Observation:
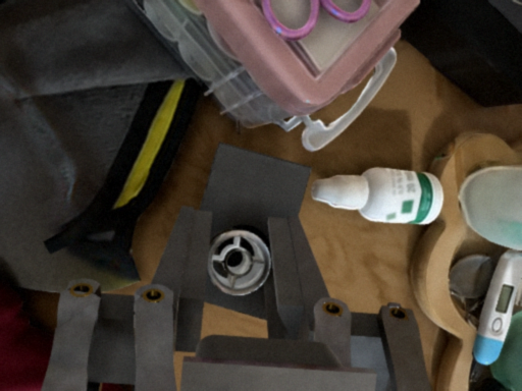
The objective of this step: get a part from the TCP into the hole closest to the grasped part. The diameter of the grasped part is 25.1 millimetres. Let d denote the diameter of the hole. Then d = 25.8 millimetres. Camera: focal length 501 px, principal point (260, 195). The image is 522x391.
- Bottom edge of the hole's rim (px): (243, 282)
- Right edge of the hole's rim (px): (271, 253)
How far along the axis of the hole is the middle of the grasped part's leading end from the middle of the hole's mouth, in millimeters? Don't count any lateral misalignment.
Unclear when looking along the axis: roughly 0 to 20 mm. A look from the side would settle it.
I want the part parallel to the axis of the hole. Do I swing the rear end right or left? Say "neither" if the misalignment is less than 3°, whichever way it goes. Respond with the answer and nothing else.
Left
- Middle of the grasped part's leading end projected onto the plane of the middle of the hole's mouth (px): (234, 255)
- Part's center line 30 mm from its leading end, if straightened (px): (224, 265)
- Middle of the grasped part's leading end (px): (232, 257)
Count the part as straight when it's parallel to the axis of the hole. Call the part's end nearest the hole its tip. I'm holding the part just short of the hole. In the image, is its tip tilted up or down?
Down
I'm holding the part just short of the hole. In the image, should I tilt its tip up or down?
Up
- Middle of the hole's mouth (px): (243, 253)
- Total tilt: 10°
